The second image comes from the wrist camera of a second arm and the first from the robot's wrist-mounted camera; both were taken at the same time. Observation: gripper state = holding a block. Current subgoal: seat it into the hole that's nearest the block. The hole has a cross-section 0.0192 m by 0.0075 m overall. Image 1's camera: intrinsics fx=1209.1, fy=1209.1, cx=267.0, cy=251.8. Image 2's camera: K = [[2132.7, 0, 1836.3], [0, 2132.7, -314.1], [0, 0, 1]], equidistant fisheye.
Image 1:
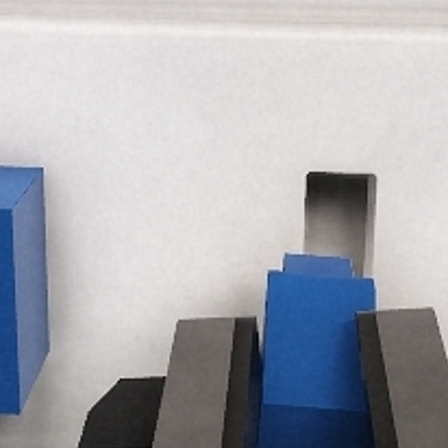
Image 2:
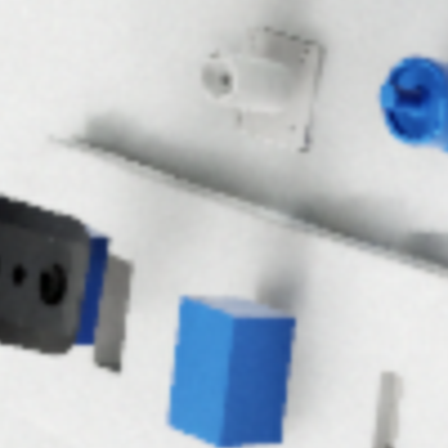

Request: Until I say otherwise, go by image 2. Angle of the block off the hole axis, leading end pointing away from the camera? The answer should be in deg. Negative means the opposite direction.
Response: +1

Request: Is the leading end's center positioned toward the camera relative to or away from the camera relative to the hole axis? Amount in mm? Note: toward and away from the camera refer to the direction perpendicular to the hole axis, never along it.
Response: Toward, 4.4 mm

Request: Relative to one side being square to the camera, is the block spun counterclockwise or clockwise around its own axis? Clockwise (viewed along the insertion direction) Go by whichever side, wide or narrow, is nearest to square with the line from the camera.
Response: Clockwise

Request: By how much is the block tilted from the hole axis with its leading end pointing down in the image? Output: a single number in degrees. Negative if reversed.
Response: 0

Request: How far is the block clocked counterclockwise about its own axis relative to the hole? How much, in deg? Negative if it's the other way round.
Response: -4

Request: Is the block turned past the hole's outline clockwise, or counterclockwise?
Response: clockwise
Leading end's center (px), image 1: (309, 341)
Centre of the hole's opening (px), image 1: (338, 260)
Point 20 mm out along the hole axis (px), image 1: (348, 330)
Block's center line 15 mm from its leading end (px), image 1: (311, 405)
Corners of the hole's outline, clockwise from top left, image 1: (305, 174), (375, 174), (370, 342), (303, 342)
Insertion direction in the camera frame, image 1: [0.01, -0.32, 0.95]
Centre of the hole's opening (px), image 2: (111, 313)
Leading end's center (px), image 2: (89, 285)
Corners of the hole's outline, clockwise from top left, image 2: (103, 252), (132, 262), (120, 374), (92, 363)
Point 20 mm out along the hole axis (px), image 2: (32, 310)
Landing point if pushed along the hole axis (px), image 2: (127, 287)
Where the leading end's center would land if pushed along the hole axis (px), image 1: (307, 306)

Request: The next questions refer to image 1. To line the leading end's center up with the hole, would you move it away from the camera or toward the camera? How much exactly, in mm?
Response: Toward, 4.9 mm

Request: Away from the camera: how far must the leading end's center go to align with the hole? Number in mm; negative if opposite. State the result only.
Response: -4.9

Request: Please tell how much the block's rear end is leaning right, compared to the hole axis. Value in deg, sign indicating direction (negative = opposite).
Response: -1
